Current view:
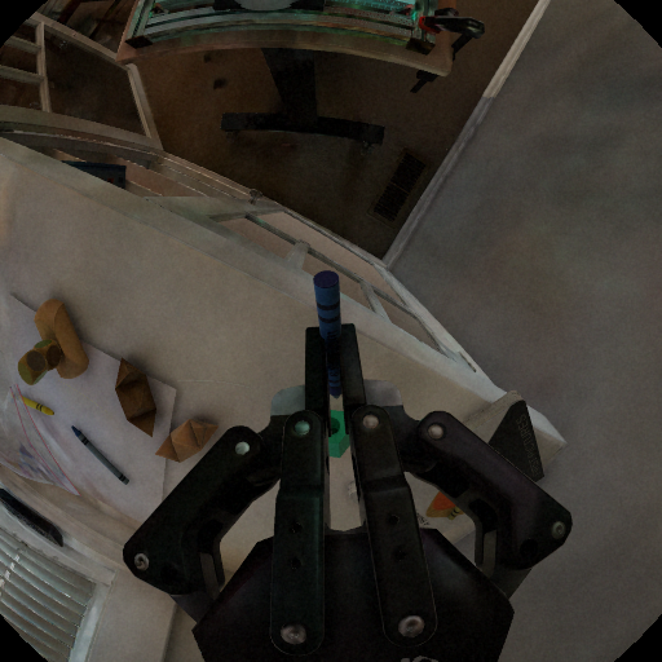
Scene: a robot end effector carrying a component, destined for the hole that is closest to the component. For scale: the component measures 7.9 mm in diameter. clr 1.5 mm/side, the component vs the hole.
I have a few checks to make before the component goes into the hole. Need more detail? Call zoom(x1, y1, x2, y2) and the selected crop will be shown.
zoom(280, 330, 410, 460)
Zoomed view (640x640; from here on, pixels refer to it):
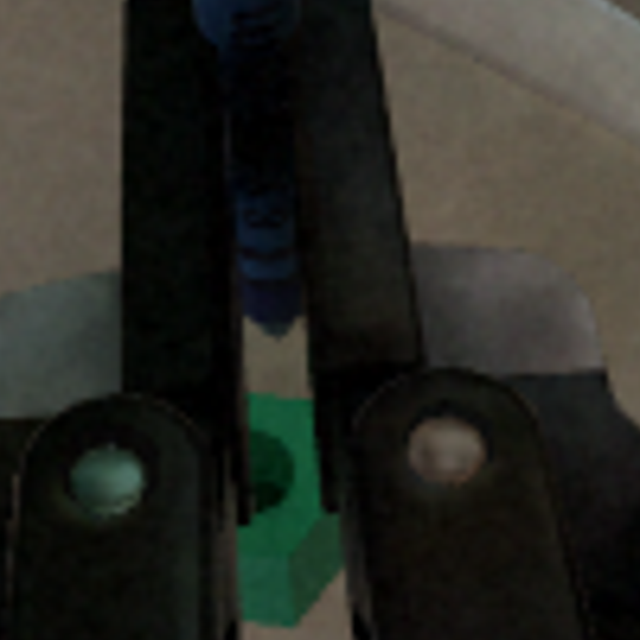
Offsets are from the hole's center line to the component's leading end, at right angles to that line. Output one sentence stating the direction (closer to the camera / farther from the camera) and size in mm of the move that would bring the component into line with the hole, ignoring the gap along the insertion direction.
Move it 8 mm closer to the camera.
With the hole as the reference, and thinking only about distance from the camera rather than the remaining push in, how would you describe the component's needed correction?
Closer to the camera
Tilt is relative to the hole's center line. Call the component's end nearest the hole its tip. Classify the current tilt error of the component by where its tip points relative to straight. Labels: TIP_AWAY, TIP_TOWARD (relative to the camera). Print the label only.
TIP_TOWARD
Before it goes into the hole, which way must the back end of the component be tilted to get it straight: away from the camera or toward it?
The back end must be tilted 2° toward the camera.
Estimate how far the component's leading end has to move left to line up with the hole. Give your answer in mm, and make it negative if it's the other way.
5
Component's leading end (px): (276, 329)
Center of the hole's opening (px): (249, 471)
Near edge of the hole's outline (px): (254, 513)
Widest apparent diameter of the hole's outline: 90 px
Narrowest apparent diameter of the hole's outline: 83 px
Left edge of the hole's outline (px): (205, 475)
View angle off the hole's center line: 17°
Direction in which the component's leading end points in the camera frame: [0.05, 0.60, 0.80]
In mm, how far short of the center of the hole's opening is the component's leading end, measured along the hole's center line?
Unclear at this size: about 15 to 35 mm. A closer look would settle it.
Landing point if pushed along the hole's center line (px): (282, 404)
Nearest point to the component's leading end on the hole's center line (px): (239, 405)
